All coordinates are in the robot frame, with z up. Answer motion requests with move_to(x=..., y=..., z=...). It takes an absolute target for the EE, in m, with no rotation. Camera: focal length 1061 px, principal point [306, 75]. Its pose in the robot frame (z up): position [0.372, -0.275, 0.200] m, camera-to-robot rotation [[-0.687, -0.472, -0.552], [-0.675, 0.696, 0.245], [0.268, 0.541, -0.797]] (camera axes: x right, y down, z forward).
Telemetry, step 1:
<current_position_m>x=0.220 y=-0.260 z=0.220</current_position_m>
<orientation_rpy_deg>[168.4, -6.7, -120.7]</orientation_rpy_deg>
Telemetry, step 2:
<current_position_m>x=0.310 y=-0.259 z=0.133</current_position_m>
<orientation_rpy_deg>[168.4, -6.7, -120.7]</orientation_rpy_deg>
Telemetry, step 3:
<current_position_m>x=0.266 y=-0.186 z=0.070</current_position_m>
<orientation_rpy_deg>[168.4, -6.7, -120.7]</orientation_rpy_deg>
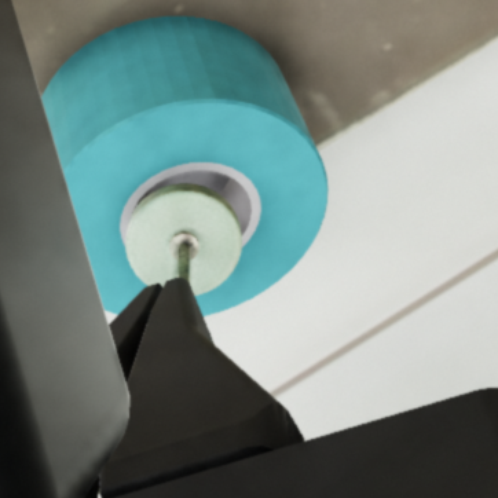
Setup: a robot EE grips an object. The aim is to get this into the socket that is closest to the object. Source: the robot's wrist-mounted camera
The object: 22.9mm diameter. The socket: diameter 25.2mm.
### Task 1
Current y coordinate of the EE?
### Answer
-0.186
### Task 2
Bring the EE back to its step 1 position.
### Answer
move_to(x=0.220, y=-0.260, z=0.220)
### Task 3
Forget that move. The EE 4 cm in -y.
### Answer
move_to(x=0.266, y=-0.226, z=0.070)
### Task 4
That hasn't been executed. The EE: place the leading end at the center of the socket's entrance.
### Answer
move_to(x=0.264, y=-0.188, z=0.065)
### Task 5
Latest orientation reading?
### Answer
[168.4, -6.7, -120.7]
